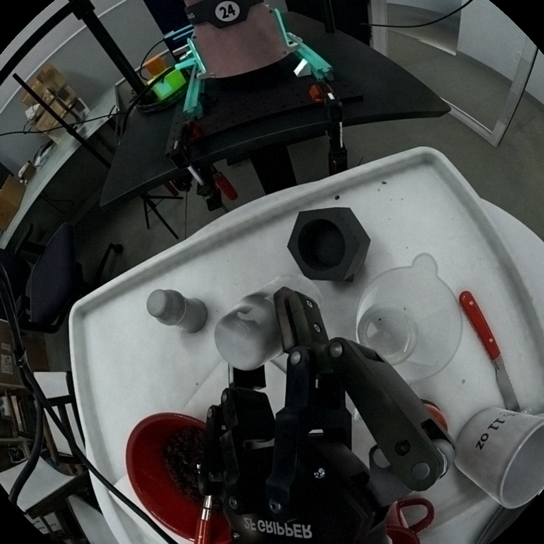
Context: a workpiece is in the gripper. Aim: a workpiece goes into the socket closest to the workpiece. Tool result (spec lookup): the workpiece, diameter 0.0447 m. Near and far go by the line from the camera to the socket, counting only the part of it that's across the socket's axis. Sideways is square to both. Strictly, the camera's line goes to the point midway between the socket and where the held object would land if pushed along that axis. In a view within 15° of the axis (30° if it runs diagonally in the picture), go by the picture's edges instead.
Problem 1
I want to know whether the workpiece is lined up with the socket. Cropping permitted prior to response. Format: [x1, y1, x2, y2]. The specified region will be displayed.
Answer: [180, 190, 410, 420]
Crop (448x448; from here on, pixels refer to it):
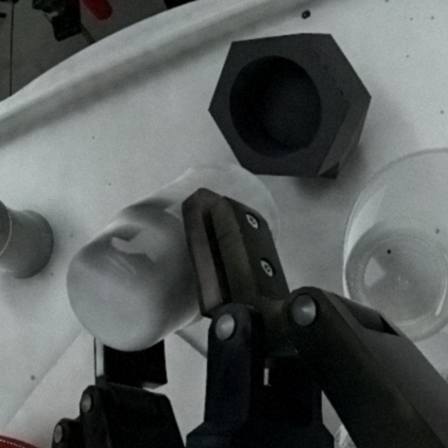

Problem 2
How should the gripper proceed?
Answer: Tilt the workpiece's back end 10 degrees away from the camera, pivoting on its leading end. Shift the workpiece 32.7 mm up in the image and 12.2 mm toward the camera. Then push it straight in.

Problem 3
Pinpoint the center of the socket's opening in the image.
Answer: x=273, y=107

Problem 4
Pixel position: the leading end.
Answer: x=222, y=220

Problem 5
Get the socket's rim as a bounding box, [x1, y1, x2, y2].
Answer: [229, 55, 321, 158]

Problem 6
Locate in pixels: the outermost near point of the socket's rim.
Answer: x=315, y=86

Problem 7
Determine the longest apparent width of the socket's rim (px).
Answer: 104

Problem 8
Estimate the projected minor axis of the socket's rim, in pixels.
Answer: 90

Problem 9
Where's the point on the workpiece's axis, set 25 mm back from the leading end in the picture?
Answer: x=190, y=243

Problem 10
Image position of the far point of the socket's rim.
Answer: x=234, y=127

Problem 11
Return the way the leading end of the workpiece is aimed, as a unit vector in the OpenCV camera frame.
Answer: [0.48, -0.19, 0.86]

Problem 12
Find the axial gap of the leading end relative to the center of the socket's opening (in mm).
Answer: 48.0

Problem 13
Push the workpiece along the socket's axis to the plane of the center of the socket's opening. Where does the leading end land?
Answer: x=281, y=185

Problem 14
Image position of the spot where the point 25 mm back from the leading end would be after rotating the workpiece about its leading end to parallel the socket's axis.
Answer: x=179, y=244
